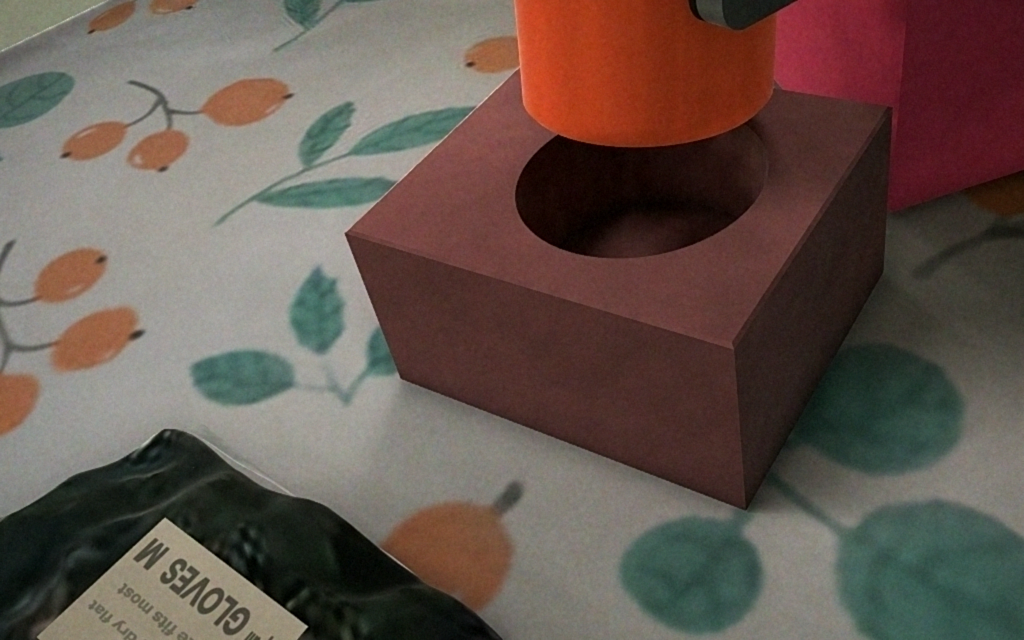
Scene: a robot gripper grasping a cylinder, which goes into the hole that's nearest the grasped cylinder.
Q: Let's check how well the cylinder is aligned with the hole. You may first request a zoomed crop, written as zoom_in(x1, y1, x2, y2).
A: zoom_in(430, 0, 940, 510)
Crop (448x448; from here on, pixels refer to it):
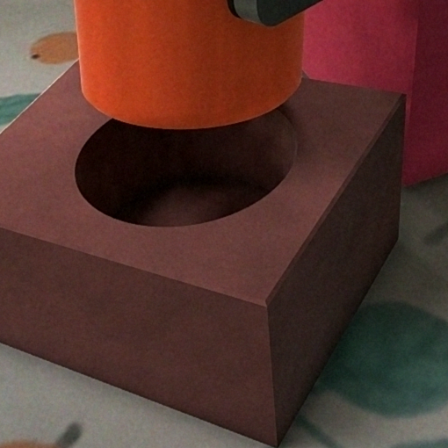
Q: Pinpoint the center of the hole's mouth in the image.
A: [183, 153]
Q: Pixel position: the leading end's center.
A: [190, 82]
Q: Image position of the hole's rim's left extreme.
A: [72, 169]
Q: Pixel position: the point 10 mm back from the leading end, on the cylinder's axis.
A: [189, 35]
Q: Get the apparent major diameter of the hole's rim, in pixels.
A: 225
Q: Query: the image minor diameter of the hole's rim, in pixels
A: 131
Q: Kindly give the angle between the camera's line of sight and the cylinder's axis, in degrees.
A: 67
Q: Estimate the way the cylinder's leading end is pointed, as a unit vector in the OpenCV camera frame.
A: [0.08, 0.82, 0.57]
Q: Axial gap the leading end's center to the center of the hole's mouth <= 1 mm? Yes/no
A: No
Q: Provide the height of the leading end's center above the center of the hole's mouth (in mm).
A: 10.2
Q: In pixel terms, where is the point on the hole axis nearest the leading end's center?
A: [177, 111]
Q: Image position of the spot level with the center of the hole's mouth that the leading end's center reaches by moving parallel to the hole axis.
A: [195, 124]
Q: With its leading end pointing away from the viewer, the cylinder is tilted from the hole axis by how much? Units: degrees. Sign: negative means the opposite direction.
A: -8
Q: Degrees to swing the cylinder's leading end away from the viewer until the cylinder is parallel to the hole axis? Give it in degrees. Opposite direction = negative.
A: 8
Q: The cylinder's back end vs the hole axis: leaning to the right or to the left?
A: Right
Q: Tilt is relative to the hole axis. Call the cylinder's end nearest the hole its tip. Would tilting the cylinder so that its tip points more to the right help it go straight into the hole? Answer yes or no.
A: yes
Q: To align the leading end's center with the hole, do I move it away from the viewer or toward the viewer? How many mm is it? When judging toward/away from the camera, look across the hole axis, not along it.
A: 9.6 mm toward
